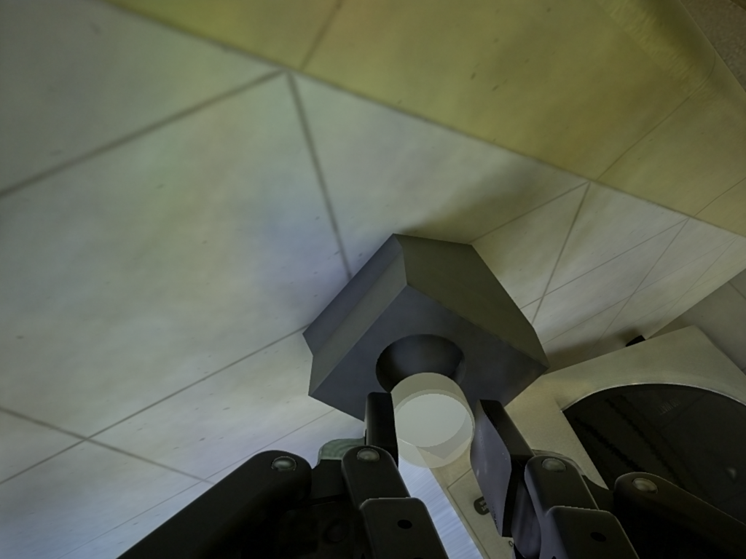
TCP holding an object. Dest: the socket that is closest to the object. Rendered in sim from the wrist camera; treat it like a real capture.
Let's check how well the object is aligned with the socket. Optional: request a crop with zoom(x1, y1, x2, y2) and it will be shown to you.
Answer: zoom(310, 270, 520, 480)
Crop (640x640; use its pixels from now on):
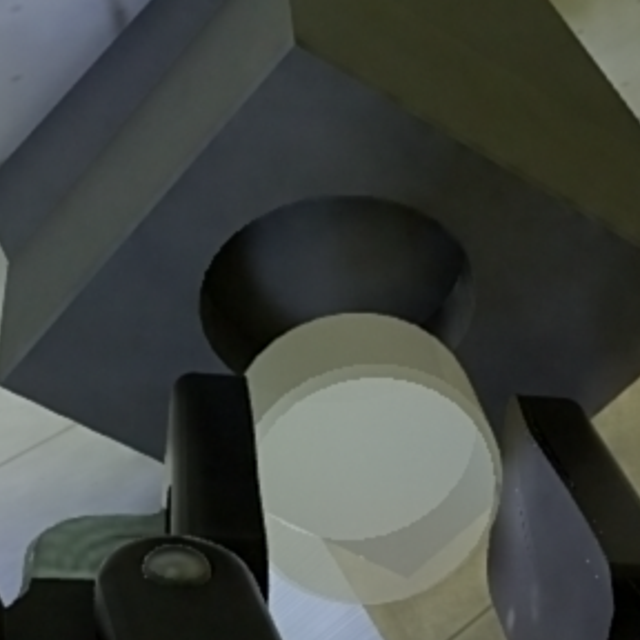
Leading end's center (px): [352, 428]
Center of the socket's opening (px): [337, 303]
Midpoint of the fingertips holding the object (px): [365, 469]
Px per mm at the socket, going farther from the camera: 6.9
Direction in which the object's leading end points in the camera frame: [-0.04, -0.25, 0.97]
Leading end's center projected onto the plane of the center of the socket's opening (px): [346, 377]
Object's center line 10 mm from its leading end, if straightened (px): [362, 501]
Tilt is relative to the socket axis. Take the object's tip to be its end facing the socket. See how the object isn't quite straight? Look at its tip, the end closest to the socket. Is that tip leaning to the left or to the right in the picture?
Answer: Left
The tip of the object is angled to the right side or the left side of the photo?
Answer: It is angled to the left side.
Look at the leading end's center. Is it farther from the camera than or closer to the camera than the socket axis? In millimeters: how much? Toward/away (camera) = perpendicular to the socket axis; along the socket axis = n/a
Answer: Farther, 11.1 mm
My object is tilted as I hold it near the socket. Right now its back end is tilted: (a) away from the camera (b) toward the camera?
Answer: b
